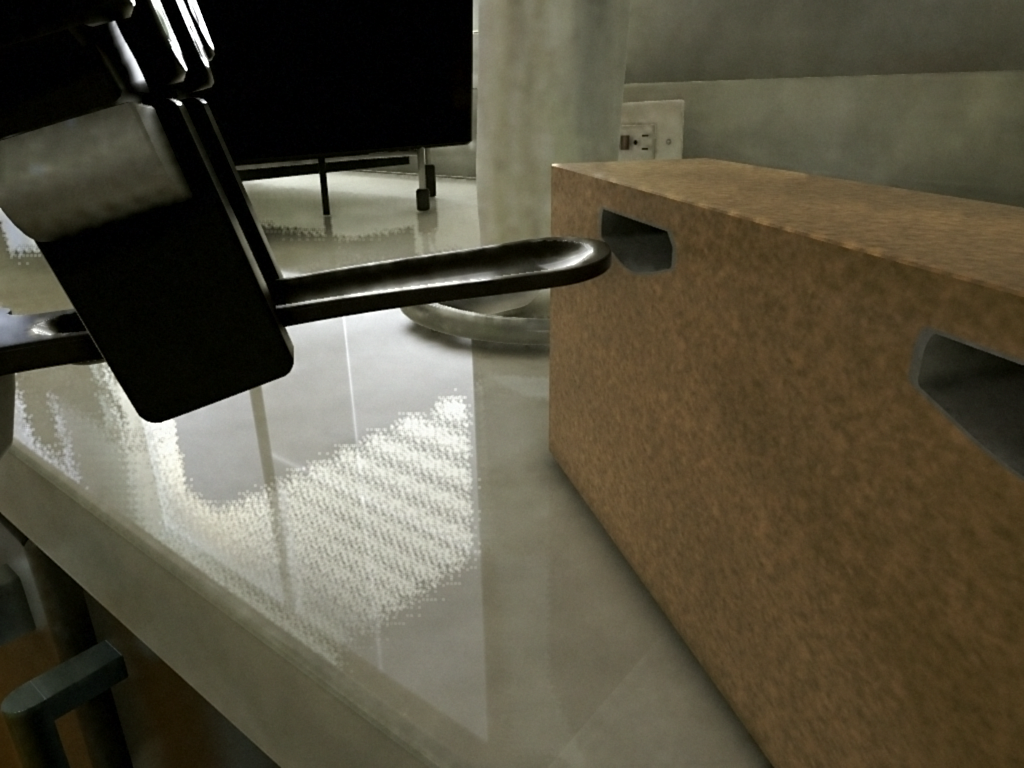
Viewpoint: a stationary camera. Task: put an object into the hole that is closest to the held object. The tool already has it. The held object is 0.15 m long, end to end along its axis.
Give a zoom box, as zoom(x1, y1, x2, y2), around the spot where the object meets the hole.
zoom(240, 40, 770, 570)
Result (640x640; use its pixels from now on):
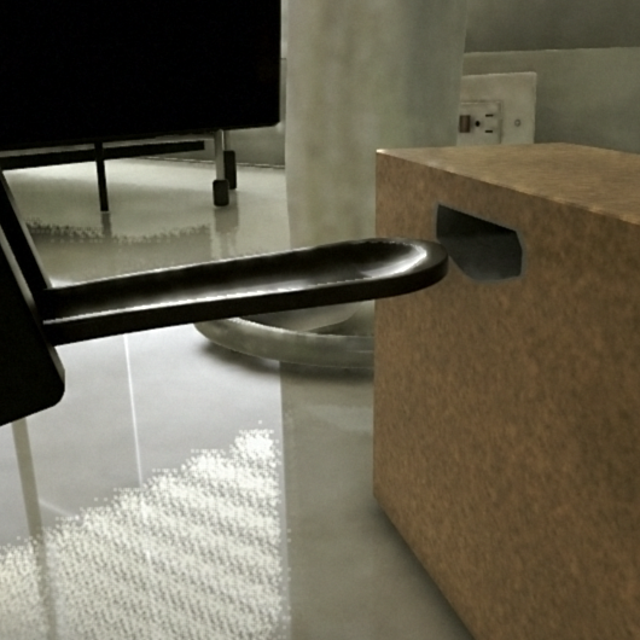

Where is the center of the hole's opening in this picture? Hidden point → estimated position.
(474, 248)

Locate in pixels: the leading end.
(441, 253)

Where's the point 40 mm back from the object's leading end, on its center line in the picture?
(159, 312)

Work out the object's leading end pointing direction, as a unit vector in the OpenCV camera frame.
[0.95, -0.23, 0.20]

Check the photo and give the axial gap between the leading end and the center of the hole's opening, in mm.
5.5 mm

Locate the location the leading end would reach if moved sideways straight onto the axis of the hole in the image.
(438, 250)

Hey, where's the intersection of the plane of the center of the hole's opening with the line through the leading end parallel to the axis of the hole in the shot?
(477, 250)

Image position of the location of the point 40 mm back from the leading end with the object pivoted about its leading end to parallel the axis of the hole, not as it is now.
(153, 273)

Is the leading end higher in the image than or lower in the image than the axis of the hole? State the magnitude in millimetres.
lower, 0.3 mm

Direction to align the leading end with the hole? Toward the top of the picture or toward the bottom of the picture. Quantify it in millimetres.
up, 0.3 mm

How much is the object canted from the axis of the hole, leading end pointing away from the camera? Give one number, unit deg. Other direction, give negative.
-1

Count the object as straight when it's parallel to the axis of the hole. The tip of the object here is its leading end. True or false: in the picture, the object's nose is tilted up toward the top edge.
True

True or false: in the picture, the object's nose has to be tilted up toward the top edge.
False
